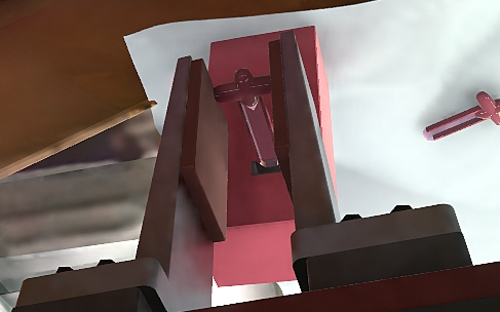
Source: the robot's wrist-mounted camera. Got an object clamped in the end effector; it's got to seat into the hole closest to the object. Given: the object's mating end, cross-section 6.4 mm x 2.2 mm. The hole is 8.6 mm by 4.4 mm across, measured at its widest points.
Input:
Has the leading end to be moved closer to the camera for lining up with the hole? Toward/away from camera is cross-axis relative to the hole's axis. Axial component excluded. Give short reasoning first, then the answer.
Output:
Leading end at (271, 164), hole at (269, 166)
Gap along the axis ≈ 2.5 mm
Pushed straight in, it lands at (273, 170)
Its miss has a component of 5.0 px closer to the camera
Scale that way ≈ 2.71 px/mm
Offset = 5.0 / 2.71 = 1.8 mm
So: No
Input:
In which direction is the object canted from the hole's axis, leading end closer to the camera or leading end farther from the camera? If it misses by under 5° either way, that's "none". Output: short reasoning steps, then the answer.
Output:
Leading end at (271, 164)
30 mm back along its center line: (241, 74)
If it were straight, that would be at (245, 84)
The difference has a component of 12.7 px farther from the camera
At about 2.62 px/mm, that's 12.7 / 2.62 = 4.8 mm
Its back end leans asin(4.8 / 30) = 9° that way, so its leading end points closer to the camera
So: Closer
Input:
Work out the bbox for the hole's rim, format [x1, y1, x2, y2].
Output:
[254, 158, 285, 174]
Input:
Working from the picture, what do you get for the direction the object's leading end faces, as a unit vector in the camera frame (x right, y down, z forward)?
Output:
[0.31, 0.80, 0.52]
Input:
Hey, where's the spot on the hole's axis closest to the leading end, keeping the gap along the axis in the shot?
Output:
(267, 160)
